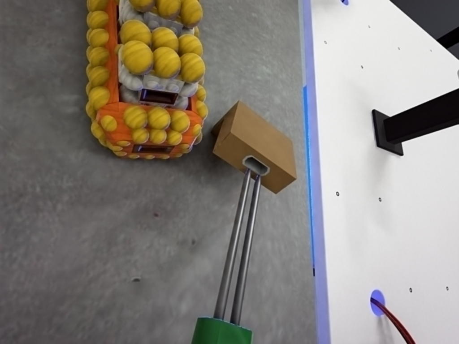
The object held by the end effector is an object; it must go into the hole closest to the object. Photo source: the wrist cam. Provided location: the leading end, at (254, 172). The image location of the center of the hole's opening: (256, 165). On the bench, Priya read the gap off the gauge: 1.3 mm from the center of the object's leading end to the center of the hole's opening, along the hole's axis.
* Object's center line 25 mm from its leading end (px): (248, 205)
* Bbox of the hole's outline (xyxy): [244, 157, 267, 174]
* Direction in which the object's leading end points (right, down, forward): [0.21, -0.74, 0.64]
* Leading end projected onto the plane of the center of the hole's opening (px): (254, 170)
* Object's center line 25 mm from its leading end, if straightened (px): (251, 201)
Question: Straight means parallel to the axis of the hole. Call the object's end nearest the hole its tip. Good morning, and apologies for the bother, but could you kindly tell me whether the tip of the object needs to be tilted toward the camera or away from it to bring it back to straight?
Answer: Away
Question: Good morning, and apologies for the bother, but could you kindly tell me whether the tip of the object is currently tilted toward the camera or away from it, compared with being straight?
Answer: Toward
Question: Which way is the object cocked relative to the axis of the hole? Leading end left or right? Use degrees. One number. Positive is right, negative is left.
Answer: 4
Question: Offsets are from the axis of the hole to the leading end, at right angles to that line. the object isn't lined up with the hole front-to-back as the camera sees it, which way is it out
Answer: back, away from the camera
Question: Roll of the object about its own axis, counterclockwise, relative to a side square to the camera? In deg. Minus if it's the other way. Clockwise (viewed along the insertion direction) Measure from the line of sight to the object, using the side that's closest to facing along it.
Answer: -31
